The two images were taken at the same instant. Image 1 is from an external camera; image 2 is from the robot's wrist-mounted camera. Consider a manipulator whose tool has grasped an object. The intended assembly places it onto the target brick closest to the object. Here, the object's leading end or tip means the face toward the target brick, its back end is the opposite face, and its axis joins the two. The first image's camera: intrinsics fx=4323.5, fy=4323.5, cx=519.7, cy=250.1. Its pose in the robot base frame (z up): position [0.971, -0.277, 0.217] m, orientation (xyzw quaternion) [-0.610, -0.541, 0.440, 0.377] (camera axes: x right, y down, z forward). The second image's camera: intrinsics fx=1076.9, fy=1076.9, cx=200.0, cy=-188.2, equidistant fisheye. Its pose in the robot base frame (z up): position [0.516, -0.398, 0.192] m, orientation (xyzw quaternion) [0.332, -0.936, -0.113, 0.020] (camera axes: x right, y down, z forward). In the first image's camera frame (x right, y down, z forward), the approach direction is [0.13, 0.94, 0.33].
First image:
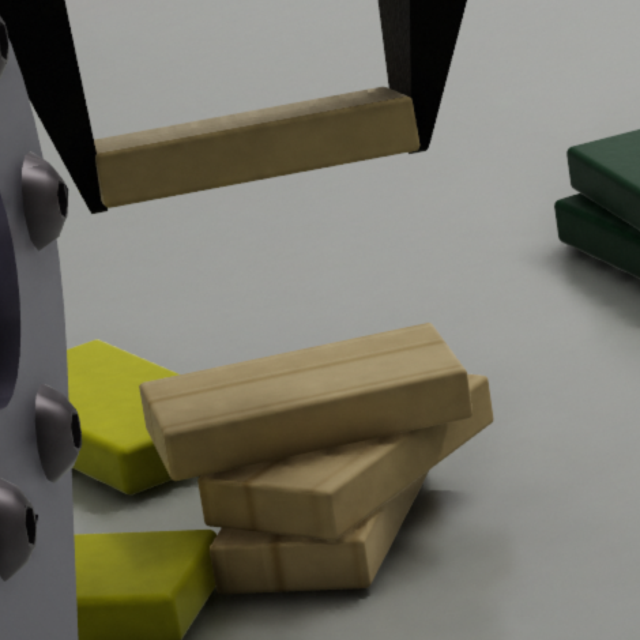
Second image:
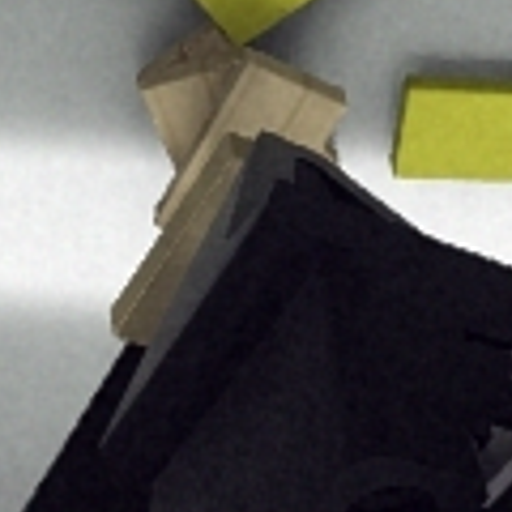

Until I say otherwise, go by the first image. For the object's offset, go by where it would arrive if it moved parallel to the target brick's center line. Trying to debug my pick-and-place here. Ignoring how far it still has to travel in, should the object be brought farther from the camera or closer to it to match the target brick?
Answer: Farther

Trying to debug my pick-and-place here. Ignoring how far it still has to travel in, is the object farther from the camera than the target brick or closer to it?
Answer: Closer

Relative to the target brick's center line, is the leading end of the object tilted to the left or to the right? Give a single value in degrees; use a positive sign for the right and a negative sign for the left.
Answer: 1

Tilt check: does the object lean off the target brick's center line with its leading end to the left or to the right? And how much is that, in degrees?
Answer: right, 1°

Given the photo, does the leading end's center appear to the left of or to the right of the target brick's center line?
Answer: left

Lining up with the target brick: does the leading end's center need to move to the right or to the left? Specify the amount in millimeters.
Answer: right, 1.8 mm

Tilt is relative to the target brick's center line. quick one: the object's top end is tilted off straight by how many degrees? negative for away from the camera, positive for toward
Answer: -12°

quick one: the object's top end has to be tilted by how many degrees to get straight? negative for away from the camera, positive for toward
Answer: +12°

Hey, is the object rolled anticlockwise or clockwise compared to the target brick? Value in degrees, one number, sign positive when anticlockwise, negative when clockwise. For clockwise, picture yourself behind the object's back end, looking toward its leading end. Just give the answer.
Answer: -2

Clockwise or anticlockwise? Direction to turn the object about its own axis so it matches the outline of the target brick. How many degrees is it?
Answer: anticlockwise, 2°
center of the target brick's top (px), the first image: [300, 375]
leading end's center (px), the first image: [254, 172]
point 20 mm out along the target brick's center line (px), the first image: [278, 230]
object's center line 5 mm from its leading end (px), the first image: [247, 133]
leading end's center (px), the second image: [221, 242]
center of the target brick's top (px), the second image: [247, 169]
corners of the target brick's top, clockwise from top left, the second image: [247, 60], [350, 106], [247, 266], [150, 227]
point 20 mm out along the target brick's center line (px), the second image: [247, 231]
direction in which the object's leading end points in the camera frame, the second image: [-0.14, -0.32, 0.94]
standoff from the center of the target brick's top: 30.2 mm
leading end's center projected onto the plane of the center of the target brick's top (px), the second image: [224, 145]
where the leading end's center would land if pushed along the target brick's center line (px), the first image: [289, 395]

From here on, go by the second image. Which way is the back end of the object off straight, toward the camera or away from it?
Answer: Away from the camera, by 6°.

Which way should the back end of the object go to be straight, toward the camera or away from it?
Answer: Toward the camera, by 6°.

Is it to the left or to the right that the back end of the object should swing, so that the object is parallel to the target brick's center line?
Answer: left

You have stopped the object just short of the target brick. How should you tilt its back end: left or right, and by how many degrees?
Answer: Left, 10°
